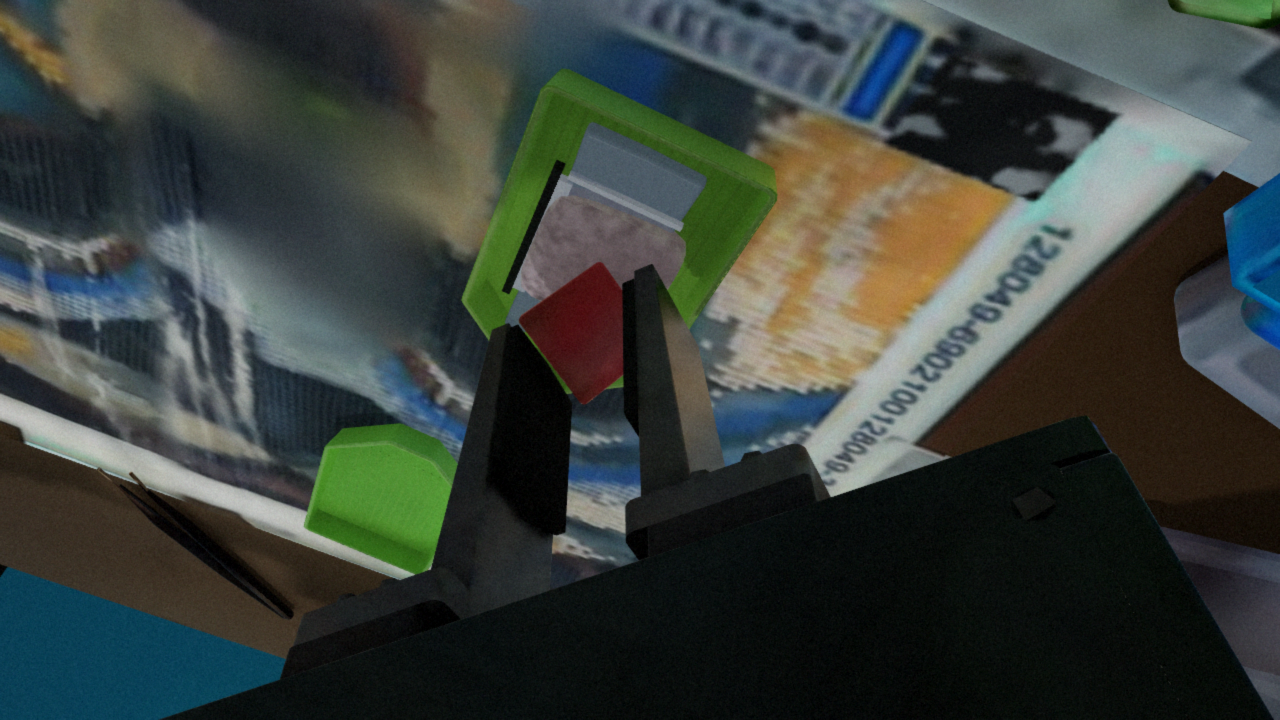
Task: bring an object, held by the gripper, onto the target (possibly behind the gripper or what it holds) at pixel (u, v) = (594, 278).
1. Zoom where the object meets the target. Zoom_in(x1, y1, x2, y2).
zoom_in(490, 150, 760, 420)
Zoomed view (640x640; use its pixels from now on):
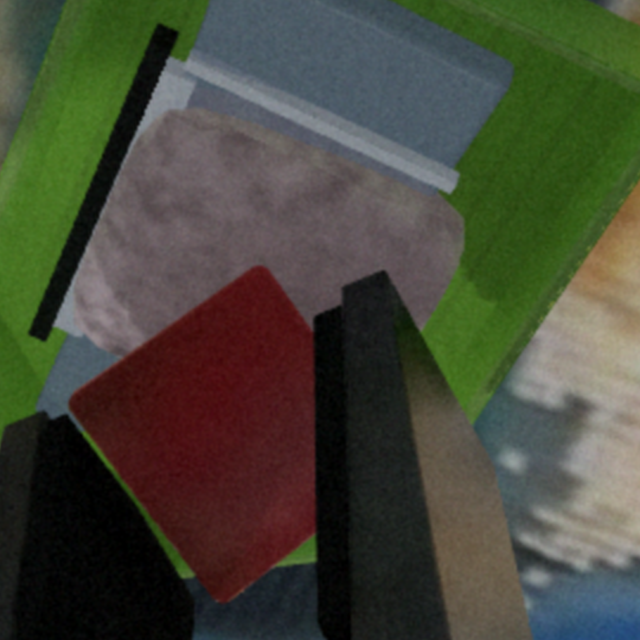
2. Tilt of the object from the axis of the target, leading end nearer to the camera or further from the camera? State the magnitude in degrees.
29 degrees further
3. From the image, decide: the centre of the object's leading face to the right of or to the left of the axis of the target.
right
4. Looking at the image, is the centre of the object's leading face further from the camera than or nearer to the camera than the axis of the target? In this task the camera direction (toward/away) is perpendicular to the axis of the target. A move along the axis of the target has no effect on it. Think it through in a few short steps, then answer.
Leading end at [242, 434], target at [248, 303]
Gap along the axis ≈ 12.2 mm
Pushed straight on, it lands at [278, 336]
Its miss has a component of 19.5 px further from the camera
Scale that way ≈ 7.05 px/mm
Offset = 19.5 / 7.05 = 2.8 mm
Final answer: further
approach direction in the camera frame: [0.24, -0.76, 0.60]
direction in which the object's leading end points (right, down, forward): [0.10, -0.40, 0.91]
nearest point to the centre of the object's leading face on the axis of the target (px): [210, 402]
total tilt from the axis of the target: 29 degrees
